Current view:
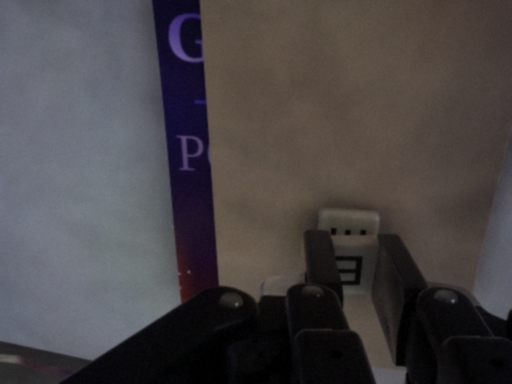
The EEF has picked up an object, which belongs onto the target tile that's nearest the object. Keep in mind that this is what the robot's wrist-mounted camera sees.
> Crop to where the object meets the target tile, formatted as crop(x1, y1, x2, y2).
crop(280, 190, 390, 300)
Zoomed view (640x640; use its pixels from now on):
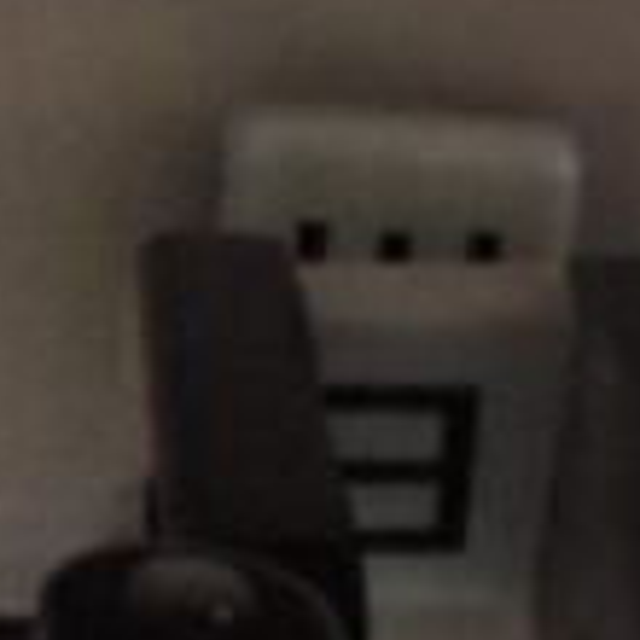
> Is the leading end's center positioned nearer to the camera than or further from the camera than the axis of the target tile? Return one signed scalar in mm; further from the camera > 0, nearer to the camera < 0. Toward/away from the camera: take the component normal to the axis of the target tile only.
-0.4
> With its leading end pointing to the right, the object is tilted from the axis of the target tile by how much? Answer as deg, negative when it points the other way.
-8
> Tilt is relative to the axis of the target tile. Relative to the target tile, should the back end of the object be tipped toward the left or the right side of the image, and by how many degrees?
Toward the left side, 8 degrees
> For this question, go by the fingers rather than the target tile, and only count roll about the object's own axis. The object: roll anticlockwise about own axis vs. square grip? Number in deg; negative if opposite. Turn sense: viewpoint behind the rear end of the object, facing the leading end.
3
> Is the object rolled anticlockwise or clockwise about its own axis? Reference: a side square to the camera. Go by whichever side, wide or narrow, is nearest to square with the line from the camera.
Clockwise
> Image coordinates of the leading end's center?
[384, 407]
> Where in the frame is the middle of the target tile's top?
[391, 290]
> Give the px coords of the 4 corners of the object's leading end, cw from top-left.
[210, 259], [584, 260], [549, 548], [196, 546]
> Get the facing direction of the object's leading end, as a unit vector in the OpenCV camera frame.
[0.02, -0.52, 0.86]
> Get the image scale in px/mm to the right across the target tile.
18.0
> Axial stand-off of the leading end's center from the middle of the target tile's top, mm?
11.4 mm
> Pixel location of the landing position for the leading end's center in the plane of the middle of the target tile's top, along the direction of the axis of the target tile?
[390, 284]
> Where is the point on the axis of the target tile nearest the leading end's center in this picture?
[386, 414]
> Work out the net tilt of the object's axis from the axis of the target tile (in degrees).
8 degrees
